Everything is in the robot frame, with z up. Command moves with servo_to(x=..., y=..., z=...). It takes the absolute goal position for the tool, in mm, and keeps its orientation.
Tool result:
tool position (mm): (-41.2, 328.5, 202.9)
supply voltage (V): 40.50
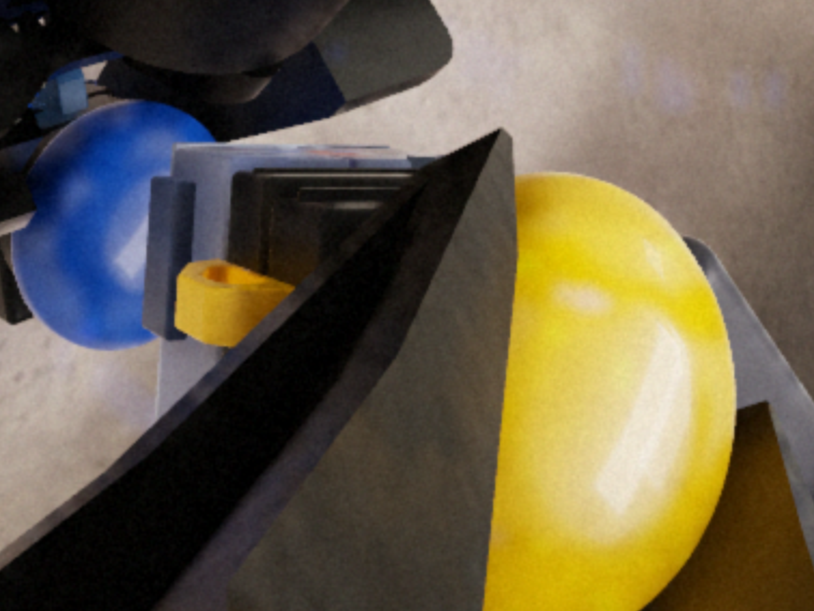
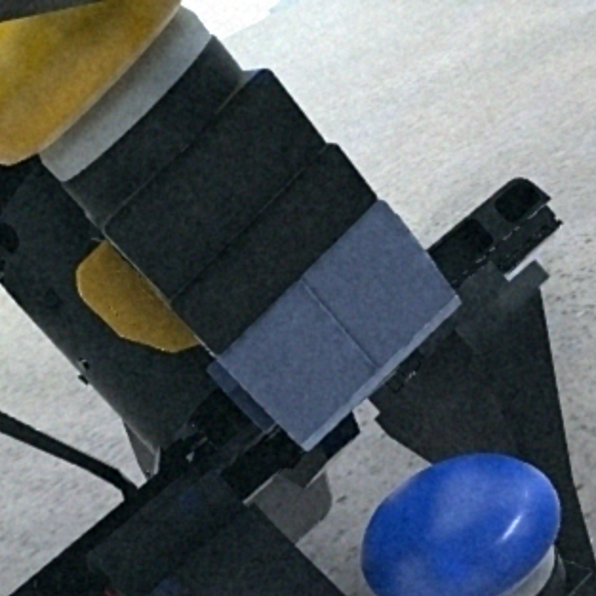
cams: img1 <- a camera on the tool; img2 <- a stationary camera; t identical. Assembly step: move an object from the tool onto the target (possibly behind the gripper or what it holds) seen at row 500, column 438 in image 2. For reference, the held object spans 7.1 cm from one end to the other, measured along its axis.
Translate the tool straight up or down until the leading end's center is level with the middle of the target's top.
servo_to(x=-41.2, y=328.5, z=166.5)

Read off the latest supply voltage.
40.50 V

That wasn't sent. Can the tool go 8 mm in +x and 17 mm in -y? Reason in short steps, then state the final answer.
Now at (-41.2, 328.5, 202.9)
Move by (8.0, -17.0, 0.0)
x: -41.2 + 8.0 = -33.2
y: 328.5 - 17.0 = 311.5
z: 202.9 + 0.0 = 202.9
Answer: servo_to(x=-33.2, y=311.5, z=202.9)
